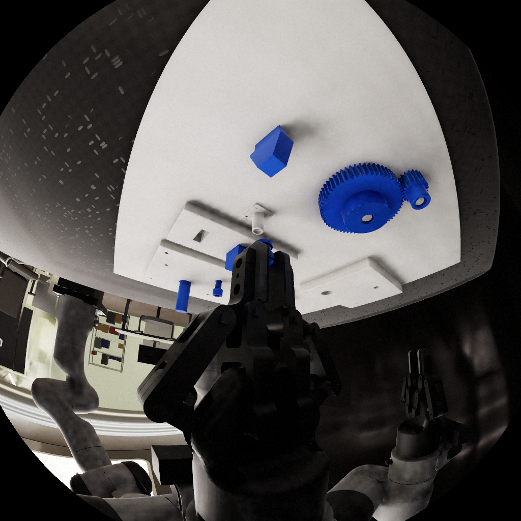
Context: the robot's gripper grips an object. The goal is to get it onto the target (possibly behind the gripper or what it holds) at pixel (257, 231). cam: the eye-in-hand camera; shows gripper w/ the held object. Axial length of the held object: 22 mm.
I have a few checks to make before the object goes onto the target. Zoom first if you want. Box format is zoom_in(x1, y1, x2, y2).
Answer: zoom_in(230, 170, 330, 270)
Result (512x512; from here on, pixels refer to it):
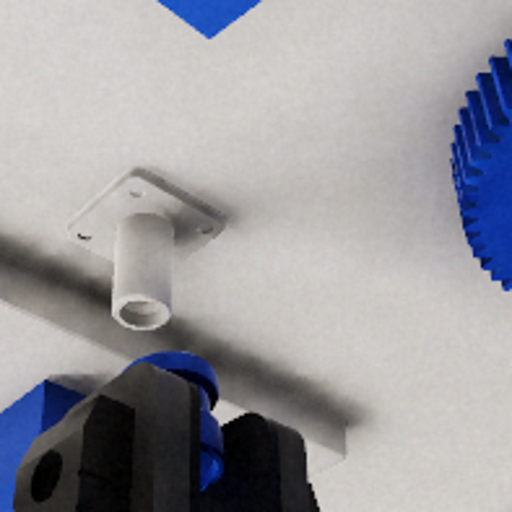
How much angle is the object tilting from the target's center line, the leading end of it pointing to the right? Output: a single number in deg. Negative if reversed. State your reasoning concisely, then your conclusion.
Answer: Leading end at [166, 382]
10 mm back along its center line: [173, 442]
If it were straight, that would be at [165, 447]
The difference has a component of 7.9 px to the right
At about 7.73 px/mm, that's 7.9 / 7.73 = 1.0 mm
Its rear end leans asin(1.0 / 10) = 6° that way, so its leading end points to the left
=> -6
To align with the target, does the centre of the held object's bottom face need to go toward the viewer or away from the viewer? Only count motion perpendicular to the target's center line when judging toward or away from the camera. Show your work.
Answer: Leading end at [166, 382], target at [141, 313]
Gap along the axis ≈ 10.1 mm
Pushed straight on, it lands at [167, 321]
Its miss has a component of 6.6 px away from the viewer
Scale that way ≈ 4.19 px/mm
Offset = 6.6 / 4.19 = 1.6 mm
=> toward
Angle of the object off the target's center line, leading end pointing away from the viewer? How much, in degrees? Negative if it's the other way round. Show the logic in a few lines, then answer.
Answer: If it were straight, the object would be seen about 58° from end-on
It's seen about 51° from end-on
Its rear end leans 58 - 51 = 7° toward the viewer, so its leading end points away from the viewer
=> 7
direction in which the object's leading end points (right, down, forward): [-0.08, -0.82, 0.57]
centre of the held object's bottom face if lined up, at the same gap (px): [139, 375]
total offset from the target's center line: 3.9 mm
